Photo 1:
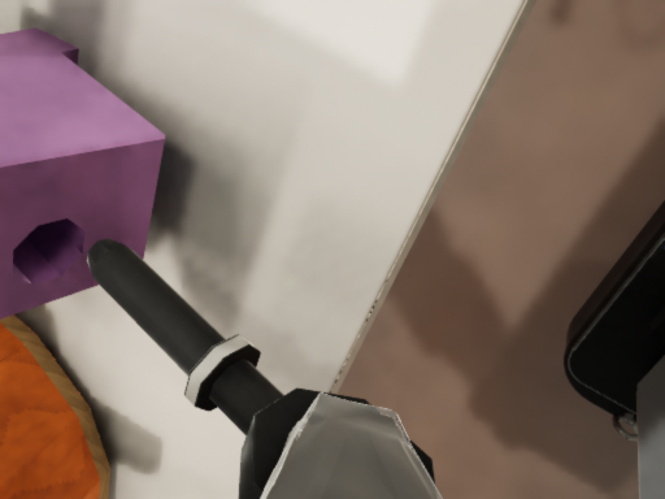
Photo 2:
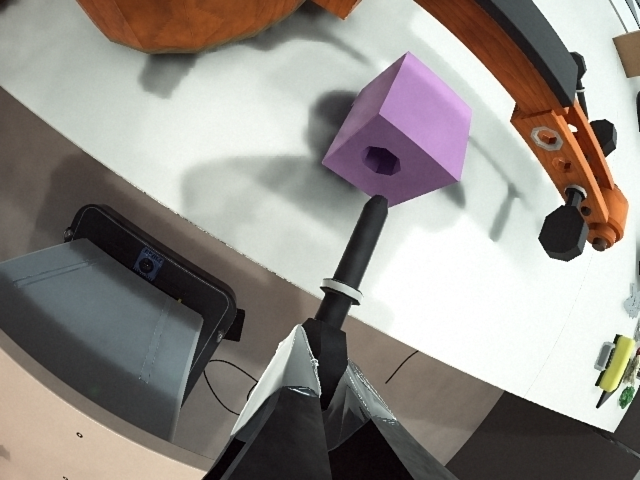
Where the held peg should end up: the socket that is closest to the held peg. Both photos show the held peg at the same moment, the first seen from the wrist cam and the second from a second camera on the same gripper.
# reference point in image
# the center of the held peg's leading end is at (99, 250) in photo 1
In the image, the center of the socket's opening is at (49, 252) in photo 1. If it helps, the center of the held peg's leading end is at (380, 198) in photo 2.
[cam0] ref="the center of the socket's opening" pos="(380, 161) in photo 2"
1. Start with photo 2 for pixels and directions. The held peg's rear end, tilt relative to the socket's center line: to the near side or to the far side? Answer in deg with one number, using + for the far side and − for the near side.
0

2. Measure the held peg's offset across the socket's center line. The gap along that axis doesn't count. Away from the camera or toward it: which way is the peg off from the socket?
away

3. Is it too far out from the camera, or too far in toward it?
Too far out from the camera, 5.0 mm.
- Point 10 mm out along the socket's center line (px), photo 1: (83, 286)
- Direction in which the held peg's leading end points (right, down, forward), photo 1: [-0.72, -0.56, 0.41]
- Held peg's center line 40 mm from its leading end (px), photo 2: (327, 324)
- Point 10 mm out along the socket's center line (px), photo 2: (369, 187)
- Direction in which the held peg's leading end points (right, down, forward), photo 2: [0.41, -0.86, 0.31]
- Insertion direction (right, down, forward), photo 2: [0.41, -0.86, 0.30]
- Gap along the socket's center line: 9.3 mm
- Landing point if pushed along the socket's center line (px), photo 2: (389, 175)
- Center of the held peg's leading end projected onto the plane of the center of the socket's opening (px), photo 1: (67, 219)

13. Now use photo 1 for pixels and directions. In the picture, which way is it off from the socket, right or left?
right
